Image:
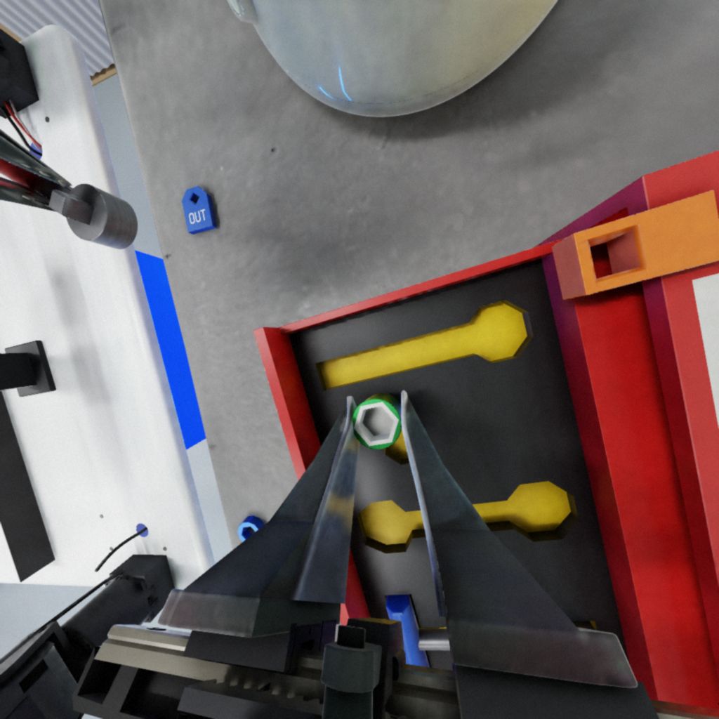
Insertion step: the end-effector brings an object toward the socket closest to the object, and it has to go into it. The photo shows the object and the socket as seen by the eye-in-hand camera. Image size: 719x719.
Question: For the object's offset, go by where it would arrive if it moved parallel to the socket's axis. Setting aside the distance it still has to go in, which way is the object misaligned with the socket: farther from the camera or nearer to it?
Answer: Nearer

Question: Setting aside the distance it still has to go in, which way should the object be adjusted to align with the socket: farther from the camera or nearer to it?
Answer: Farther

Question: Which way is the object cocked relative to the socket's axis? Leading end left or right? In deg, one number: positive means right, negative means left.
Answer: 3

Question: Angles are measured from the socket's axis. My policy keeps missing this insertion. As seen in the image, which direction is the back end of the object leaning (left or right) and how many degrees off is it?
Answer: Left, 3 degrees

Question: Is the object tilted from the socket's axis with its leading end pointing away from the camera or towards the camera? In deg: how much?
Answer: 9 deg away
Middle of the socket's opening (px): [404, 442]
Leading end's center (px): [382, 413]
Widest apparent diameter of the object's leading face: 42 px
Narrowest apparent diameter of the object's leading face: 40 px
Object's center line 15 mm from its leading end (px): [378, 419]
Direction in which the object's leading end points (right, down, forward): [0.22, 0.04, 0.98]
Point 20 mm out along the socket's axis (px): [403, 461]
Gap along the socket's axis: 4 mm
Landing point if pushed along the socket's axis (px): [383, 411]
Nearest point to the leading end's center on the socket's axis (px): [404, 445]
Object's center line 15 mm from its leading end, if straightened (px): [379, 424]
